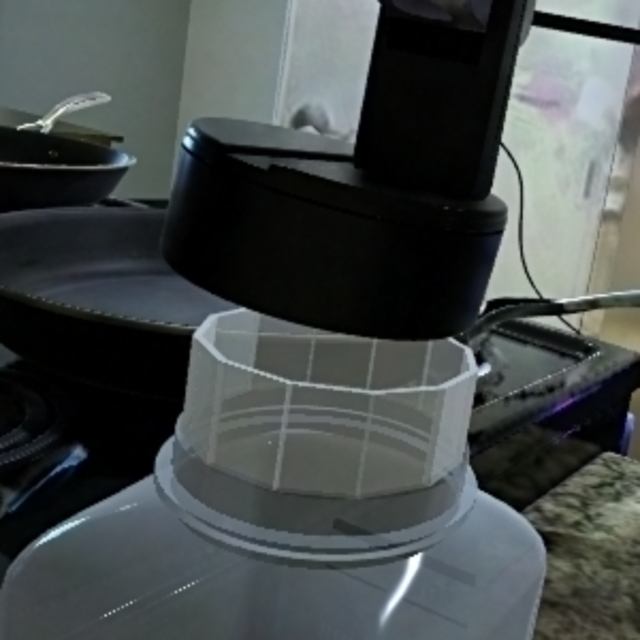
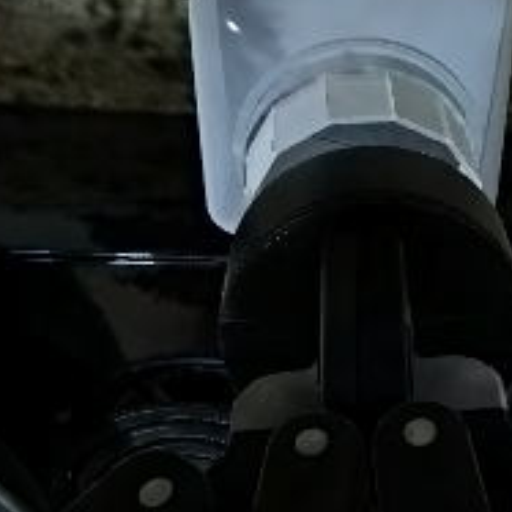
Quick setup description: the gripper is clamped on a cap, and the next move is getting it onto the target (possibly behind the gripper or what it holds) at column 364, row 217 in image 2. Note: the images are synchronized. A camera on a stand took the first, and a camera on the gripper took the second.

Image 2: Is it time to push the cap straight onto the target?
No. Swing the cap's back end 7 degrees away from the viewer, pivoting on its leading end. Shift the cap 5.0 mm toward the viewer. Then push it straight on.
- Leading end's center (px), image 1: x=325, y=279
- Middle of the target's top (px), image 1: x=341, y=342
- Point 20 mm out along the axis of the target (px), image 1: x=358, y=231
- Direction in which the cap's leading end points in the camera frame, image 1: [-0.28, 0.94, 0.18]
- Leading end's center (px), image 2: x=369, y=269
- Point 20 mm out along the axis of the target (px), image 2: x=371, y=284
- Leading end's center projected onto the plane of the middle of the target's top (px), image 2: x=365, y=236
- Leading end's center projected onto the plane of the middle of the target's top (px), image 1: x=317, y=335
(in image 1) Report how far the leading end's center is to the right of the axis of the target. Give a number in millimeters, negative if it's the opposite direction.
-4.3
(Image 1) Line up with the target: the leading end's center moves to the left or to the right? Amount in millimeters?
Right, 4.3 mm
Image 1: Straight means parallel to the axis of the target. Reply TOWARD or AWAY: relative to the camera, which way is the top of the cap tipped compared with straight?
TOWARD
